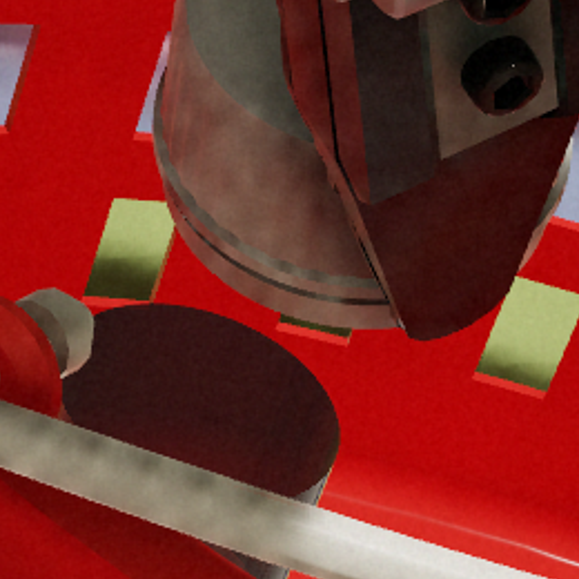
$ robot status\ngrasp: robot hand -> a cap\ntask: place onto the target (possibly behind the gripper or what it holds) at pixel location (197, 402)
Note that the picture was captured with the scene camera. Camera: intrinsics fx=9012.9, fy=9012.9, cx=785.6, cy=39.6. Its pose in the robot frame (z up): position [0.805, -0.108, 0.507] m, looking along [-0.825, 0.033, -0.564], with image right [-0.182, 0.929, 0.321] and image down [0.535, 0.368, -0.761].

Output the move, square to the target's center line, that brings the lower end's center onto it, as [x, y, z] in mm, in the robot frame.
[7.1, -4.9, 0.0]
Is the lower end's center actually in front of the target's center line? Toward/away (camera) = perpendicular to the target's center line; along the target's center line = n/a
No
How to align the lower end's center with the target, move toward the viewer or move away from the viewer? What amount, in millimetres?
7 mm toward
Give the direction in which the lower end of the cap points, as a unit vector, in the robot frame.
[-0.23, 0.16, -0.96]
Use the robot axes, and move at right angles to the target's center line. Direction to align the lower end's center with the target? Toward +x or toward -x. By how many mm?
7 mm +x
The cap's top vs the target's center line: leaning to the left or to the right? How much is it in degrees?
9° left
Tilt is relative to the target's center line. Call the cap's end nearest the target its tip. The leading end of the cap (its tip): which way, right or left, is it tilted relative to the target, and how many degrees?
Right, 9°
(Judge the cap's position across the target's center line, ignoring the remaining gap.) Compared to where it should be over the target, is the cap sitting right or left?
right
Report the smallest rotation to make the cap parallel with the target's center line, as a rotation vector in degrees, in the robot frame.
[-9, -13, 0]
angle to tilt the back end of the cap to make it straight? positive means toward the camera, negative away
-13°
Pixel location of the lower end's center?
(356, 182)
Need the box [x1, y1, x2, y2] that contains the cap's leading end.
[159, 35, 553, 332]
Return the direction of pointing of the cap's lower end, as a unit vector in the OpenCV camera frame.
[-0.12, 0.67, 0.74]
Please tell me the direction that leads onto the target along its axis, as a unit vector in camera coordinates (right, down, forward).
[-0.32, 0.76, 0.56]
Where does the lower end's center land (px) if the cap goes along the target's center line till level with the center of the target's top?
(282, 372)
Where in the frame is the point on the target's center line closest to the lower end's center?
(271, 210)
